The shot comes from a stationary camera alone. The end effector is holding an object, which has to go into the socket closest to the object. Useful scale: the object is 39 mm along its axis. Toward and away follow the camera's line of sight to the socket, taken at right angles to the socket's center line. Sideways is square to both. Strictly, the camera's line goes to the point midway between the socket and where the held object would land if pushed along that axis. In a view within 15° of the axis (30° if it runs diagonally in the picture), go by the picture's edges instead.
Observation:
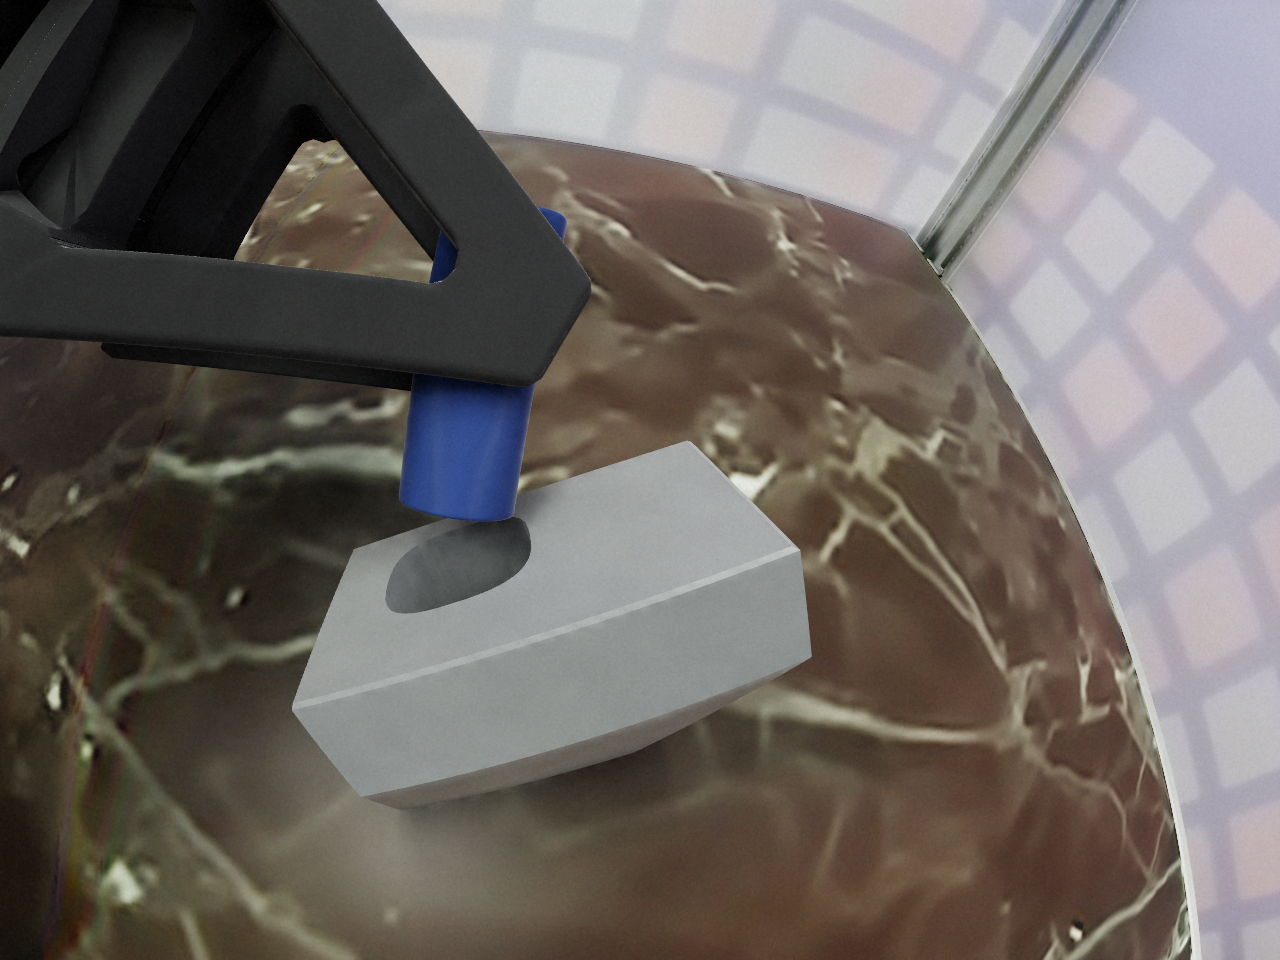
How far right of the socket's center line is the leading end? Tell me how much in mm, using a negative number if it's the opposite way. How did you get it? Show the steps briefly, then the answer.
Leading end at (456, 506), socket at (457, 560)
Gap along the axis ≈ 7.2 mm
Pushed straight in, it lands at (474, 551)
Its miss has a component of 20.1 px right
Scale that way ≈ 7.13 px/mm
Offset = 20.1 / 7.13 = 2.8 mm
=> 2.8

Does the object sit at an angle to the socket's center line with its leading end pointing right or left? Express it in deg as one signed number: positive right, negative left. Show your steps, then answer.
Leading end at (456, 506)
10 mm back along its center line: (466, 432)
If it were straight, that would be at (429, 438)
The difference has a component of 37.1 px right
At about 7.59 px/mm, that's 37.1 / 7.59 = 4.9 mm
Its back end leans asin(4.9 / 10) = 29° that way, so its leading end points left
=> -29

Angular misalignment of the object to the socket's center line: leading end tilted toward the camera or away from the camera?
Toward

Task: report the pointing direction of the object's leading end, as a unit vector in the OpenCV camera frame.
[-0.18, 0.98, 0.12]

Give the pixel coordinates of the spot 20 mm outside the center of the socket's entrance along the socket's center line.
(402, 427)

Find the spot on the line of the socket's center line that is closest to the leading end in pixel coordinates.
(437, 516)
